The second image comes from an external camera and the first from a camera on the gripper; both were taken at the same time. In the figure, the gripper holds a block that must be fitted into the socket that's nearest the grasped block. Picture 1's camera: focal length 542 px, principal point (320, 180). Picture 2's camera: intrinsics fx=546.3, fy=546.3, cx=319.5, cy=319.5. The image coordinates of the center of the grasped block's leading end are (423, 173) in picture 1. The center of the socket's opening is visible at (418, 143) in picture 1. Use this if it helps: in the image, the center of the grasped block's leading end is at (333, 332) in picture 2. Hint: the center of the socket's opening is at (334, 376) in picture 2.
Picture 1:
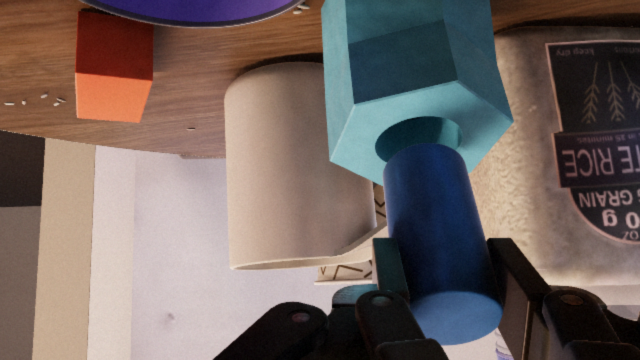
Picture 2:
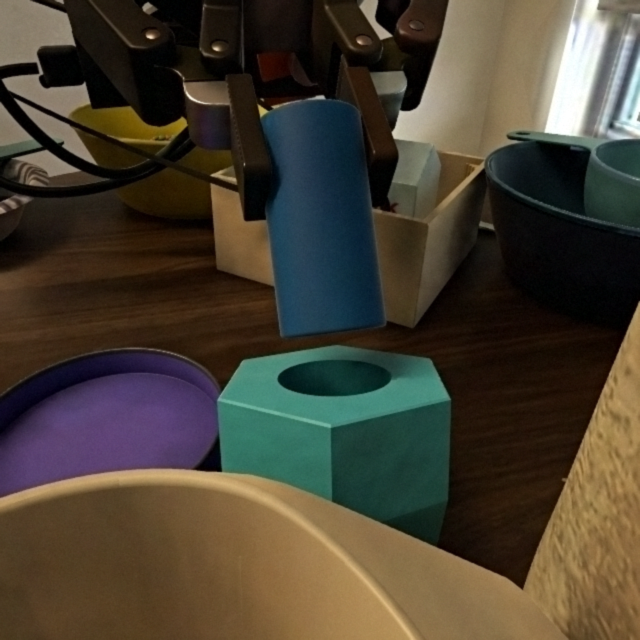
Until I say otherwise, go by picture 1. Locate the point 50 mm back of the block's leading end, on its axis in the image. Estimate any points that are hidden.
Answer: (445, 292)

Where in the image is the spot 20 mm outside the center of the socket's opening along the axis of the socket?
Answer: (426, 190)

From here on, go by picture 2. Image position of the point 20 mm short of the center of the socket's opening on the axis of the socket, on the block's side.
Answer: (333, 306)

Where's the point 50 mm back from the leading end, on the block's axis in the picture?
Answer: (311, 153)

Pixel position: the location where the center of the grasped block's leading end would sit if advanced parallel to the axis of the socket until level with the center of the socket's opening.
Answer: (334, 376)

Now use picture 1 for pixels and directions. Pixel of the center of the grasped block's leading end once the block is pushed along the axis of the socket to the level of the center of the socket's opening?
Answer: (418, 143)

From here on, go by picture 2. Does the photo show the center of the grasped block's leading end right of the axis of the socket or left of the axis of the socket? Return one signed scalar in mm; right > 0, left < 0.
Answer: 0

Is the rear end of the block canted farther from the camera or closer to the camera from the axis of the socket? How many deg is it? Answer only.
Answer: Farther, 13°

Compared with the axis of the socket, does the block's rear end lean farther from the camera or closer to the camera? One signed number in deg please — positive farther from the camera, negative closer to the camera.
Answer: 13

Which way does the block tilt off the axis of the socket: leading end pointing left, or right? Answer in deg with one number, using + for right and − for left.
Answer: 6
